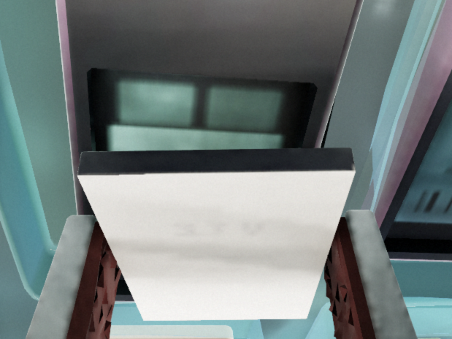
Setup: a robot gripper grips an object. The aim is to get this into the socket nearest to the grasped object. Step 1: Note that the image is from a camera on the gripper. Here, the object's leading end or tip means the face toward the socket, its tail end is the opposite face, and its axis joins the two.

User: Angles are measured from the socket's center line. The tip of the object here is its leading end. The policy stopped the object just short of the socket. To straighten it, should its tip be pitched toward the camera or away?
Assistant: Its tip should be pitched away from the camera.
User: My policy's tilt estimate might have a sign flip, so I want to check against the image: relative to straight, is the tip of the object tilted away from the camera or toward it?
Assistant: The tip is tilted toward the camera.
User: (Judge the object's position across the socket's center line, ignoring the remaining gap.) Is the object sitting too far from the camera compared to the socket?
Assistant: No
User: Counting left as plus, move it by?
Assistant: 6 mm
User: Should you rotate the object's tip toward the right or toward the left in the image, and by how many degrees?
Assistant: Toward the left, 3°
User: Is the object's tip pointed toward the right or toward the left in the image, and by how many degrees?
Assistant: Toward the right, 3°
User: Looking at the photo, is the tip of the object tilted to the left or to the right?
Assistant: To the right.
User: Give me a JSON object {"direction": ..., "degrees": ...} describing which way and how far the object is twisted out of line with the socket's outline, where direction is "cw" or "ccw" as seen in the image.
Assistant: {"direction": "ccw", "degrees": 8}
